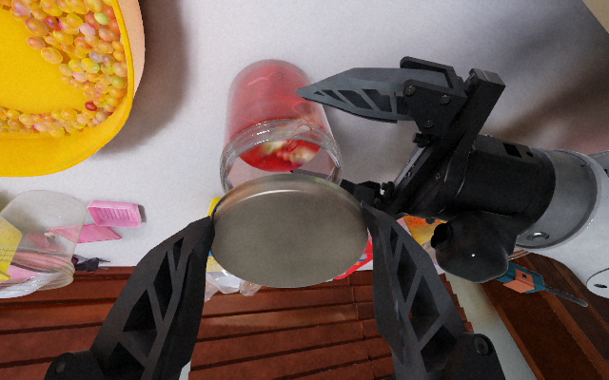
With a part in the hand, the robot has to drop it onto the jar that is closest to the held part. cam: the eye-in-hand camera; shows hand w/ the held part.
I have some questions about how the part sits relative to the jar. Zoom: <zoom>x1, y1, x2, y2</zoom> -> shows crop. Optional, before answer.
<zoom>200, 60, 440, 300</zoom>
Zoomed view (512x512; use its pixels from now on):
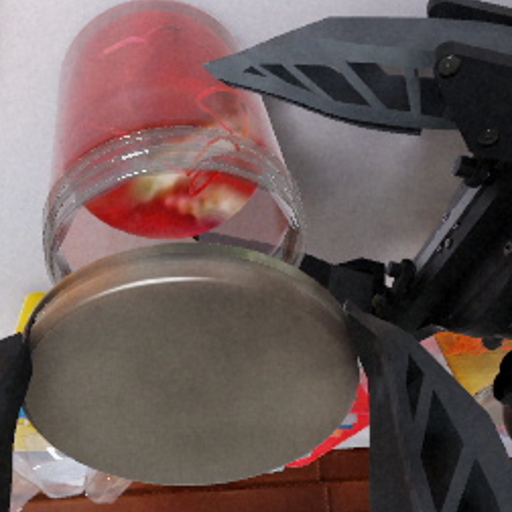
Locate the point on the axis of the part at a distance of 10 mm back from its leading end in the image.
[190, 404]
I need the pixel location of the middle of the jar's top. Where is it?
[181, 266]
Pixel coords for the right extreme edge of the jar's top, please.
[307, 250]
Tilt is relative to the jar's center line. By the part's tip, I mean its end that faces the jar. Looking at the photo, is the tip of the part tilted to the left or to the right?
To the right.
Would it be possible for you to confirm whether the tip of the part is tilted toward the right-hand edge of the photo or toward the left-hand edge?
It is tilted toward the right-hand edge.
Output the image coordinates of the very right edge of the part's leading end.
[353, 362]
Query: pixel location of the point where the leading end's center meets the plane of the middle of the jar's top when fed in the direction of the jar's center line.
[176, 257]
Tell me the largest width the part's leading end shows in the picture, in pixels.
333 px
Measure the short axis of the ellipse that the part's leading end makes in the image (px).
217 px
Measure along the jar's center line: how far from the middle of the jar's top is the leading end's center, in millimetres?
39.7 mm
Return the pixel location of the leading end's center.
[191, 372]
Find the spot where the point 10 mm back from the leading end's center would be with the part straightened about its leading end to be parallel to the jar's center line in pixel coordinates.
[195, 408]
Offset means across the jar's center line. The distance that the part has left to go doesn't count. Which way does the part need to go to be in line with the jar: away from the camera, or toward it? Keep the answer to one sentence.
It needs to go away from the camera.
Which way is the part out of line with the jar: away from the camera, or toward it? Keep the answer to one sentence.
It is out of line toward the camera.
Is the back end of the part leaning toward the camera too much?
Yes
